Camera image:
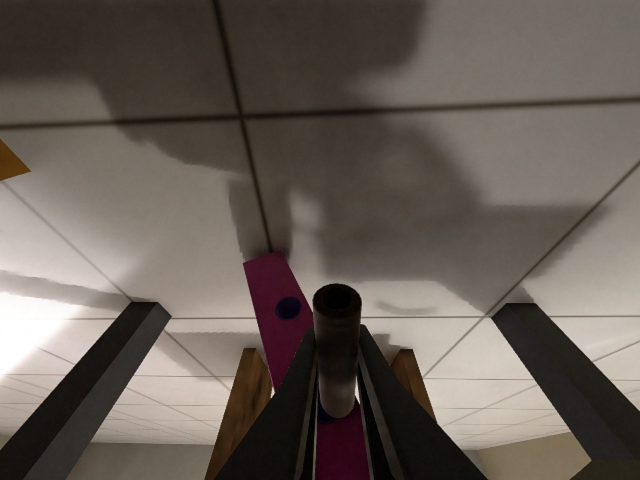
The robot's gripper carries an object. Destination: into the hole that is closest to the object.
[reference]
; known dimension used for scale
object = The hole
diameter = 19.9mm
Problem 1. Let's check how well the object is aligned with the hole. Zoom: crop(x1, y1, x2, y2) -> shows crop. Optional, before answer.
crop(260, 310, 410, 460)
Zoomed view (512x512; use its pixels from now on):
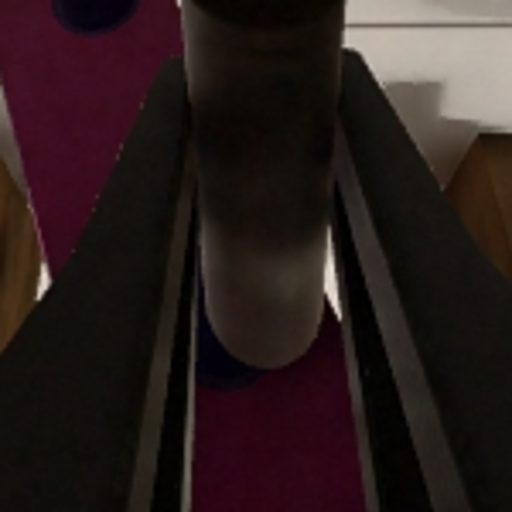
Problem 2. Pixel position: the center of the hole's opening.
[223, 301]
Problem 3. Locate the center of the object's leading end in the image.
[263, 297]
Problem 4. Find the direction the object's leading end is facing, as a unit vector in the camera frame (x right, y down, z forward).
[0.04, 0.89, 0.46]
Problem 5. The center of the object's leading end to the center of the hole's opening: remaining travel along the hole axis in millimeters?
Hard to tell when looking along the axis: probably 0 to 16 mm. A look from the side would settle it.
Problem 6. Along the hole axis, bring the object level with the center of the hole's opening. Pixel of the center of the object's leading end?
[263, 309]
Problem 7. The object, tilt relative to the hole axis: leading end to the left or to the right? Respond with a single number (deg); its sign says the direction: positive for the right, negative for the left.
-0.1
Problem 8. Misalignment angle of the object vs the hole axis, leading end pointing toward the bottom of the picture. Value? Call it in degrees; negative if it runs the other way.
11.7
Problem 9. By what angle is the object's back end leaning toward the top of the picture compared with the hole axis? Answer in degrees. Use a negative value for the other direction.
11.7
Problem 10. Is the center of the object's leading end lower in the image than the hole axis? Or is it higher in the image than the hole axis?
lower
